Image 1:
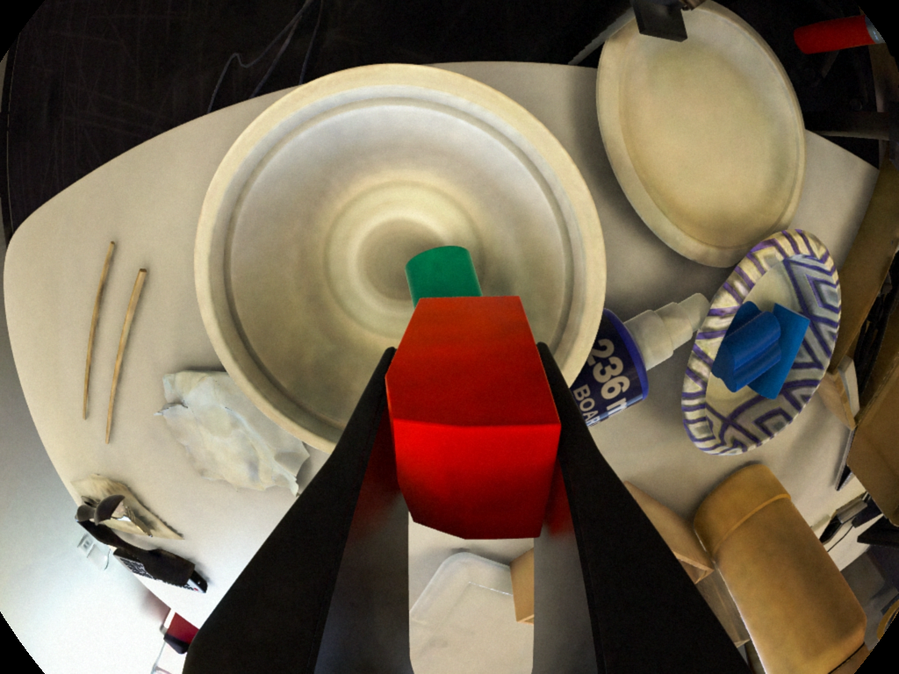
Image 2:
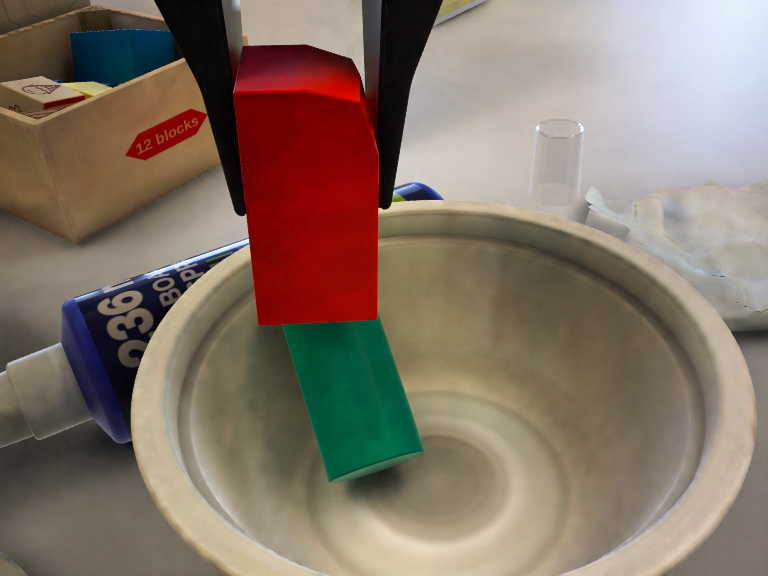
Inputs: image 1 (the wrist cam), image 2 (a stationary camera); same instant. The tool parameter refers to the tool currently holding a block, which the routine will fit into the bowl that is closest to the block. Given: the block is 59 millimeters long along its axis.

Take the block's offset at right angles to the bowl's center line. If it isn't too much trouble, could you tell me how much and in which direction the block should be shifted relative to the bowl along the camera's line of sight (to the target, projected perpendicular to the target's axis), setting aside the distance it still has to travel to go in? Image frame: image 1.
2 mm toward the camera
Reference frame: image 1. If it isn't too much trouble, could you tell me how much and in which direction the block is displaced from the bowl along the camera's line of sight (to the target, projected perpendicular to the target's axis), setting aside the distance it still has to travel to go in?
2 mm away from the camera
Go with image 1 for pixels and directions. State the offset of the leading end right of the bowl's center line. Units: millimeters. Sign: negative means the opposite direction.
31
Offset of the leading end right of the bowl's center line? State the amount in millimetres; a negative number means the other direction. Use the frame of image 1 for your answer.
31
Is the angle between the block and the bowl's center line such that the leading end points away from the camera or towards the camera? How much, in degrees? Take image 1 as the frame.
2° towards
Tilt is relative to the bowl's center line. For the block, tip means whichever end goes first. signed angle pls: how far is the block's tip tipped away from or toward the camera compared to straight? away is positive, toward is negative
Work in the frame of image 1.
-2°
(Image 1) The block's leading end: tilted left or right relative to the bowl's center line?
right
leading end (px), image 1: [470, 341]
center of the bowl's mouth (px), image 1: [380, 298]
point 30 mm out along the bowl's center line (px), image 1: [360, 334]
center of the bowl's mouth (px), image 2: [435, 349]
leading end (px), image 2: [317, 289]
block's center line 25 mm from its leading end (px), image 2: [312, 204]
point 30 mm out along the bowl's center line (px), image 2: [434, 253]
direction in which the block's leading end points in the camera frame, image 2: [-0.01, 0.81, 0.58]
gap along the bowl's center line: 15 mm
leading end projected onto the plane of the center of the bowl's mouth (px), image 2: [323, 334]
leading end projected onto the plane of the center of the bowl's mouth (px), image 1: [468, 323]
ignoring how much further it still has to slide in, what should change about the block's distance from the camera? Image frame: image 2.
make it closer
